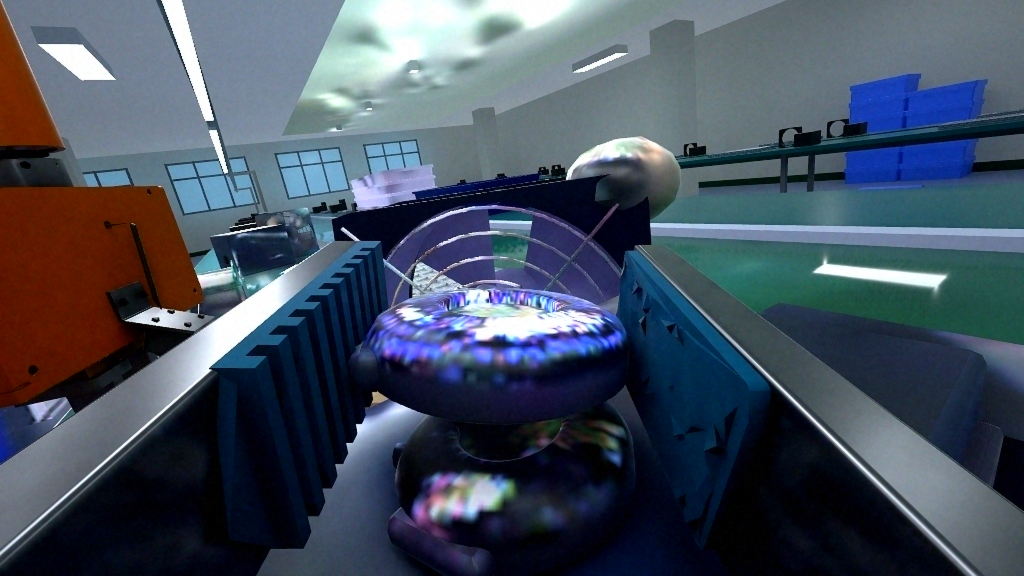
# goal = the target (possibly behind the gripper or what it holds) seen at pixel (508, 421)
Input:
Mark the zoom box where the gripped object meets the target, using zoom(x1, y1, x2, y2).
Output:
zoom(230, 116, 690, 576)
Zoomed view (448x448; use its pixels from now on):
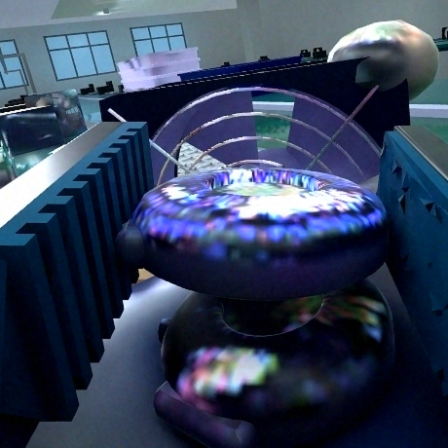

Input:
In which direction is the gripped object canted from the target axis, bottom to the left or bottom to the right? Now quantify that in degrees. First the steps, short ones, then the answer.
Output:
Bottom at (261, 244)
10 mm back along its center line: (262, 192)
If it were straight, that would be at (252, 194)
The difference has a component of 10.2 px to the right
At about 5.55 px/mm, that's 10.2 / 5.55 = 1.8 mm
Its top leans asin(1.8 / 10) = 10° that way, so its bottom points to the left
So: left, 10°

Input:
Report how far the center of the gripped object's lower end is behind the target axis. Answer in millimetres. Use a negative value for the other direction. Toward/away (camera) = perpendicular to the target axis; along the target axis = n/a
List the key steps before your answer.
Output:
Bottom at (261, 244), target at (271, 297)
Gap along the axis ≈ 11.8 mm
Pushed straight on, it lands at (271, 298)
Its miss has a component of 1.3 px toward the viewer
Scale that way ≈ 3.0 px/mm
Offset = 1.3 / 3.0 = 0.4 mm
So: -0.4

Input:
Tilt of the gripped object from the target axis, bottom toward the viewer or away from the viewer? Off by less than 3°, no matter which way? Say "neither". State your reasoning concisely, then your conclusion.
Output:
If it were straight, the gripped object would be seen about 64° from end-on
It's seen about 69° from end-on
Its top leans 69 - 64 = 5° away from the viewer, so its bottom points toward the viewer
So: toward

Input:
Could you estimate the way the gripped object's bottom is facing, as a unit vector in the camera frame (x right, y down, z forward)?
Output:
[-0.02, 0.98, 0.18]

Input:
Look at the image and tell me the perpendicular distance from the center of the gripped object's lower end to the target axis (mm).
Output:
0.4 mm
